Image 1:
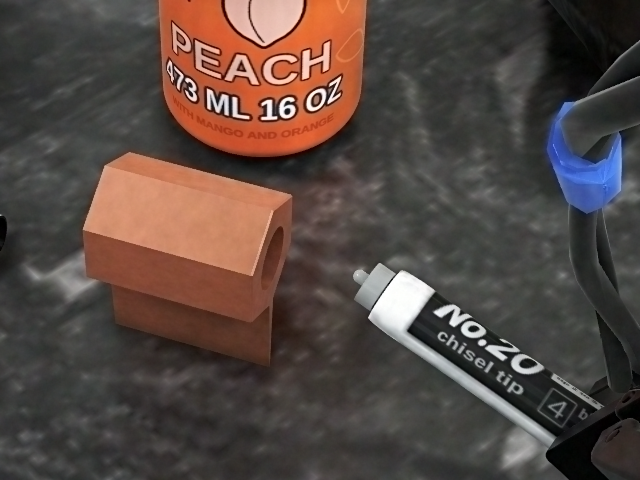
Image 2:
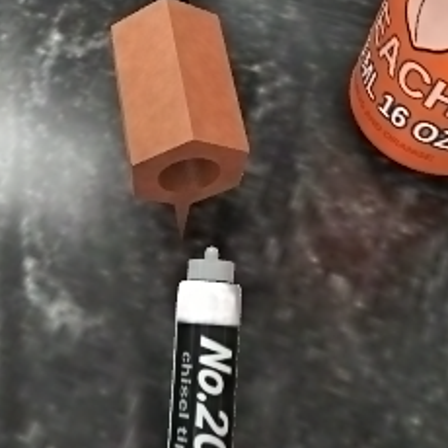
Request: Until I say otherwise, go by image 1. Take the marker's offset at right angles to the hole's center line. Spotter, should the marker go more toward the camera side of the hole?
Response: Yes
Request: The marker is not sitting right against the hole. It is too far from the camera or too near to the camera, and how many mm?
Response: Too far from the camera, by 1.6 mm.
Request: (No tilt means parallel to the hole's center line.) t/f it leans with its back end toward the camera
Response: false
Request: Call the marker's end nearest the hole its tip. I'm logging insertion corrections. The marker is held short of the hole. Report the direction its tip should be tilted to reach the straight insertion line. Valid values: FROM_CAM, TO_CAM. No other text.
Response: FROM_CAM
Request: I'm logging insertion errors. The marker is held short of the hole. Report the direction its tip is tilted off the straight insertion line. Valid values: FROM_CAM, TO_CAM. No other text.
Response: TO_CAM
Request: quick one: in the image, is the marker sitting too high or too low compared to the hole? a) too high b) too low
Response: a
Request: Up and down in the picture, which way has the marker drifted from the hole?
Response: Up
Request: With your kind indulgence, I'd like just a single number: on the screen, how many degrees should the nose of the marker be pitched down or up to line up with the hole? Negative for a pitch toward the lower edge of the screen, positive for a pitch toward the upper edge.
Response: -19.7°
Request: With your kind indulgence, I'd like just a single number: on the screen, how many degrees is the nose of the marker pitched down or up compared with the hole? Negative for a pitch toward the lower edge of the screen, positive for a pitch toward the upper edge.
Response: +19.7°
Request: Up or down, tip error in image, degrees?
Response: Up 19.7°
